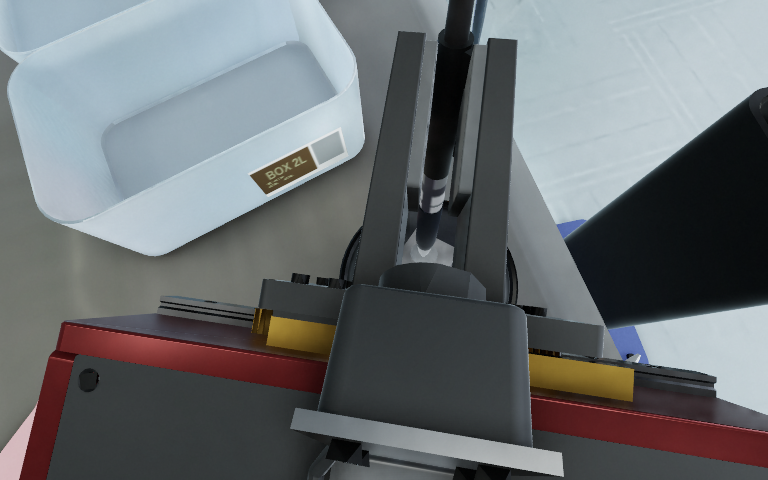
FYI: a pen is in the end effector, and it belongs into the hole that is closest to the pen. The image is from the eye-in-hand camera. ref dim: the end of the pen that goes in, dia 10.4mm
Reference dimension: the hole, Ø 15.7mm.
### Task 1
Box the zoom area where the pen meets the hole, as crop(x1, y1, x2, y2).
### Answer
crop(370, 200, 480, 310)
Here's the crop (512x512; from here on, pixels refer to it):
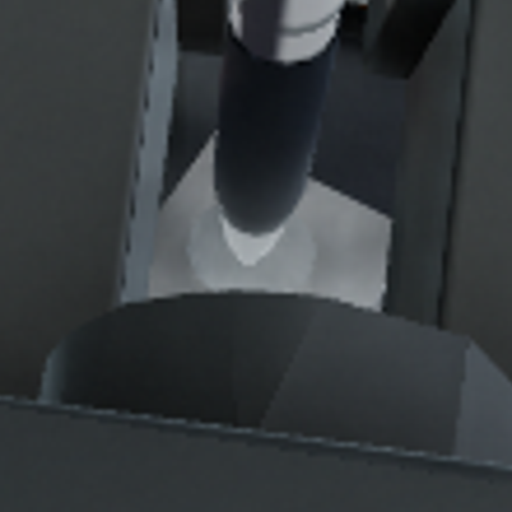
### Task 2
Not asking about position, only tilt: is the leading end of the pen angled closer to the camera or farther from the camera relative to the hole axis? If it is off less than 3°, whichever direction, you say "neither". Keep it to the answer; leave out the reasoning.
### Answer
Farther
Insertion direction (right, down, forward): [0.01, 0.57, 0.82]
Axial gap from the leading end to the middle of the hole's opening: 8 mm
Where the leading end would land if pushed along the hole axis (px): [243, 288]
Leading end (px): [247, 255]
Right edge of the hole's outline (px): [315, 258]
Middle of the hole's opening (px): [251, 249]
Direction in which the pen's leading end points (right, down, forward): [0.03, 0.46, 0.89]
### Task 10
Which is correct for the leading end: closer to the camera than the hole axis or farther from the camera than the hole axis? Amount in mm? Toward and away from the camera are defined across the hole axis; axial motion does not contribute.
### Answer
Closer, 6 mm
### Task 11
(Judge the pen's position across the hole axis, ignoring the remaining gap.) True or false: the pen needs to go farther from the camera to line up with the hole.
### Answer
True
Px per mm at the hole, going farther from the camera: 6.7
